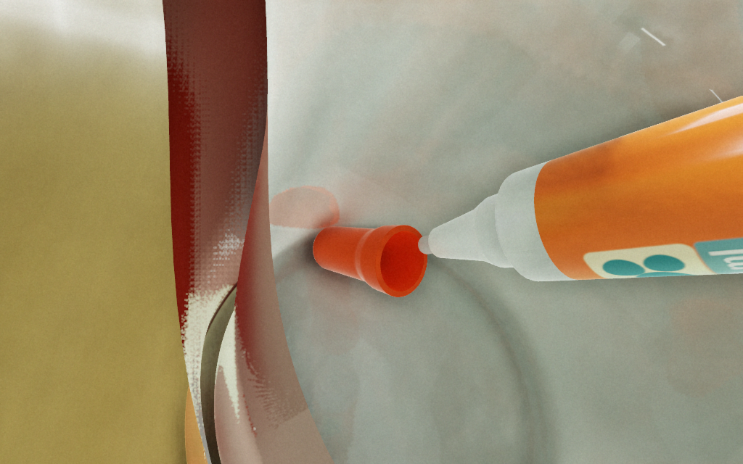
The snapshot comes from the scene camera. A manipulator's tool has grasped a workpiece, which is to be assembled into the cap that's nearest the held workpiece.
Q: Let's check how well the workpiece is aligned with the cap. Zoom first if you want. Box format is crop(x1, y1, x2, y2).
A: crop(360, 150, 570, 360)
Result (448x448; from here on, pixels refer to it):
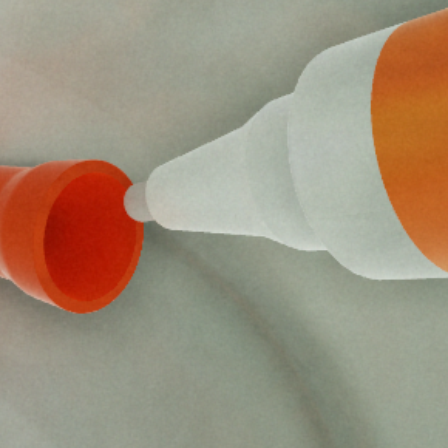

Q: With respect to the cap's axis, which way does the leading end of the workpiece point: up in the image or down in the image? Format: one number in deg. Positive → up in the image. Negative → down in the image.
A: -12

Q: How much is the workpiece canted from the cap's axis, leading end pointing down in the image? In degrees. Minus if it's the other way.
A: 12

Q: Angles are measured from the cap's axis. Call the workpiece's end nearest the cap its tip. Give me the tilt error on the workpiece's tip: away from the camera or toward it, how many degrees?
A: Away from the camera, 9°

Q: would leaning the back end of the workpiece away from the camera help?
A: yes

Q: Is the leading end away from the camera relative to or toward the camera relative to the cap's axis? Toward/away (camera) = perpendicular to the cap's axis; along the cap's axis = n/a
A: Away

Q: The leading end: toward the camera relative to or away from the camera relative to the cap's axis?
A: Away

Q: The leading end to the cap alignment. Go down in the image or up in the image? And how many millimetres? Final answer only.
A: Down, 3.9 mm

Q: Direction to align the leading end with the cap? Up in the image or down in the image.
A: Down

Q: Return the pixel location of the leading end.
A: [133, 203]

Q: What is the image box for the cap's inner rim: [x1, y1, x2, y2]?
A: [43, 172, 135, 300]

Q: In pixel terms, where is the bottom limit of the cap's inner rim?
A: [82, 301]

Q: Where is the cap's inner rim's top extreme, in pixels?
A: [102, 173]

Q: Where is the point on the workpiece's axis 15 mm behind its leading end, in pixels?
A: [255, 181]

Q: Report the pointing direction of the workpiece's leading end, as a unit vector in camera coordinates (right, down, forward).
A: [-0.53, 0.16, 0.83]

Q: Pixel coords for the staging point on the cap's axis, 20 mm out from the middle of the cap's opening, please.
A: [274, 272]

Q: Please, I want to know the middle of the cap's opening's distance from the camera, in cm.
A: 7.2 cm

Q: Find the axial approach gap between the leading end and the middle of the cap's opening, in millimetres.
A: 2.6 mm

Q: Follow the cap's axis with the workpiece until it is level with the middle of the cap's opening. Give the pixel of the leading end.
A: [114, 201]

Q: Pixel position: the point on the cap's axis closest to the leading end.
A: [111, 240]
